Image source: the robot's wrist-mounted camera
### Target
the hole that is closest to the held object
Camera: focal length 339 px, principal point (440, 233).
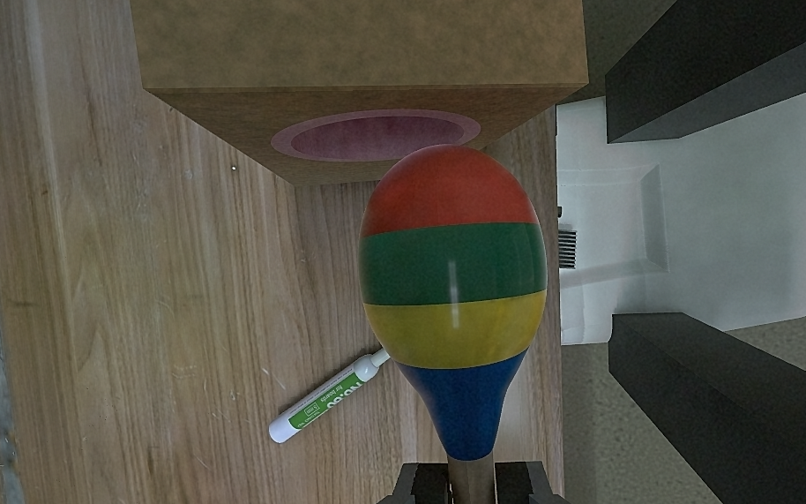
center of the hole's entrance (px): (381, 142)
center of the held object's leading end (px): (439, 148)
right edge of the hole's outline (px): (463, 134)
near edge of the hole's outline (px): (369, 117)
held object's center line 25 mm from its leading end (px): (447, 226)
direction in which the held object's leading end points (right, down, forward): [-0.10, -0.99, 0.06]
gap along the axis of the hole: 7.8 mm
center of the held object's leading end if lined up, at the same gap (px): (383, 163)
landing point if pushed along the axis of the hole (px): (437, 123)
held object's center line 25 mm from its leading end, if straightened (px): (448, 226)
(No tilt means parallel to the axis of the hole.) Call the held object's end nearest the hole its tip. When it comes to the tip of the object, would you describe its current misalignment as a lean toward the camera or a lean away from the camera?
Away
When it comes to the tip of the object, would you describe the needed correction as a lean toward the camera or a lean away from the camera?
Toward
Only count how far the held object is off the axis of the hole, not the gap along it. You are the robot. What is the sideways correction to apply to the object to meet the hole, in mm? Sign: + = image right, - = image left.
-19.6 mm
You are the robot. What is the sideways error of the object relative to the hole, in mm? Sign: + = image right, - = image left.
+19.6 mm
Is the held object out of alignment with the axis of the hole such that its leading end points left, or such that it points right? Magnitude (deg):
right, 1°
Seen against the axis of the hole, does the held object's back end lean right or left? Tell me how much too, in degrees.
left, 1°
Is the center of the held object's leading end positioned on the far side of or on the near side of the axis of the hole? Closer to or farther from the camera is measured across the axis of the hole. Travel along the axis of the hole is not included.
near side
